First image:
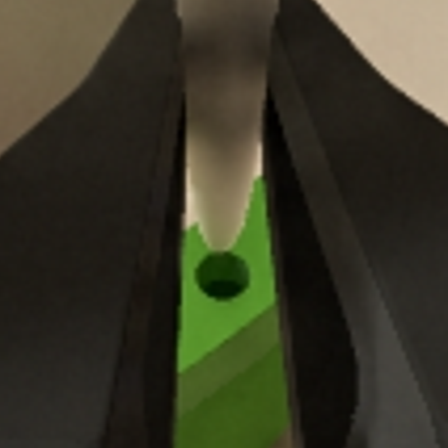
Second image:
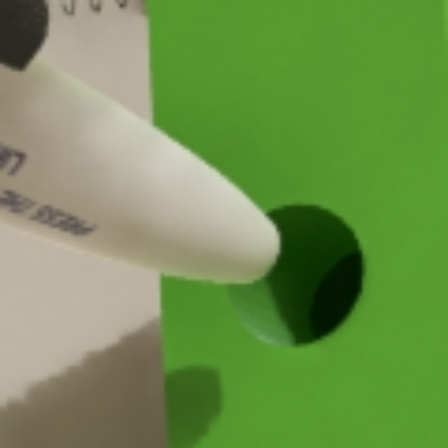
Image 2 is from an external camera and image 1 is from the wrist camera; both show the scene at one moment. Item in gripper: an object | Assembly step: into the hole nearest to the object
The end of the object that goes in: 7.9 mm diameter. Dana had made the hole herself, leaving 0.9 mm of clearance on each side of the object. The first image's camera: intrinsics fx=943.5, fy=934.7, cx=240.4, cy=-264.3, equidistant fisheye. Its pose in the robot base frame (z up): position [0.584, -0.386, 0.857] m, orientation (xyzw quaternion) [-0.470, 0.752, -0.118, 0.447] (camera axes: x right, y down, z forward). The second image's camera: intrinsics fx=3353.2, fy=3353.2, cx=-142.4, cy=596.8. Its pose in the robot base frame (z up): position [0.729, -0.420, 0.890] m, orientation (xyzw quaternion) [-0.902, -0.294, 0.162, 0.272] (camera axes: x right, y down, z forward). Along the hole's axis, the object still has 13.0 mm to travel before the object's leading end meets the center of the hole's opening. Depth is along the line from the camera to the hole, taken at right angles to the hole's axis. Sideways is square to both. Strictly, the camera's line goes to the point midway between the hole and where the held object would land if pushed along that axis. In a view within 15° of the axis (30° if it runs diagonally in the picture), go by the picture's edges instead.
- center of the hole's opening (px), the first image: [222, 275]
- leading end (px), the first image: [219, 240]
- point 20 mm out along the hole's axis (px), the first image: [222, 235]
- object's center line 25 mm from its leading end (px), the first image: [221, 185]
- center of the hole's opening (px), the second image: [295, 275]
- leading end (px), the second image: [248, 249]
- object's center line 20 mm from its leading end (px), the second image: [108, 184]
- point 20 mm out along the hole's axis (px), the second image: [181, 219]
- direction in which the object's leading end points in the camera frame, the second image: [0.51, 0.10, 0.86]
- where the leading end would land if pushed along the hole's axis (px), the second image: [319, 283]
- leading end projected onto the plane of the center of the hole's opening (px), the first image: [220, 266]
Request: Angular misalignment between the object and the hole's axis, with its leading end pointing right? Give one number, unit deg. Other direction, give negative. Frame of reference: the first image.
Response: -1
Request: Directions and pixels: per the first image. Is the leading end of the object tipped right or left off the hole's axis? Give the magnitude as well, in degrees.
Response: 1° left
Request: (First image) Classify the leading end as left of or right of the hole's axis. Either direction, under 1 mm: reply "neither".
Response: neither
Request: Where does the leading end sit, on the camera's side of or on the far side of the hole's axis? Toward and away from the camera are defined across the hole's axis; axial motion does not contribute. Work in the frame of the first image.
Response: far side
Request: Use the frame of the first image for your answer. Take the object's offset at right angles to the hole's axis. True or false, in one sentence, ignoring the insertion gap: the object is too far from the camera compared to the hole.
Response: True, it is too far from the camera.
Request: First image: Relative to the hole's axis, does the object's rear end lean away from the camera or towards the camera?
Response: towards
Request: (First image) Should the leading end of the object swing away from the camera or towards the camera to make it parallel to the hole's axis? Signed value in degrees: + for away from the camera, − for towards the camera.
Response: -3
